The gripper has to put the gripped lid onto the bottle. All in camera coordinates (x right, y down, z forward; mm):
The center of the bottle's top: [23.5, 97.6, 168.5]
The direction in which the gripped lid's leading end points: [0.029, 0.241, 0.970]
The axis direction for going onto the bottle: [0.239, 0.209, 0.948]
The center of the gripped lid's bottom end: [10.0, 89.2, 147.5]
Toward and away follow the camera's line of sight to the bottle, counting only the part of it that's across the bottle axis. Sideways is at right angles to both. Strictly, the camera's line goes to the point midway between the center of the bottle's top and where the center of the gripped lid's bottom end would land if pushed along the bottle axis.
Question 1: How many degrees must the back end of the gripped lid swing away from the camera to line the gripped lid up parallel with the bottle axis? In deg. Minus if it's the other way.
+6

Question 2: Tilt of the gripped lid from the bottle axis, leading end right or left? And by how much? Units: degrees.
Left, 10 degrees

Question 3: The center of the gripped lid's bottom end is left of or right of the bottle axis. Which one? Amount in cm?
Left, 0.86 cm
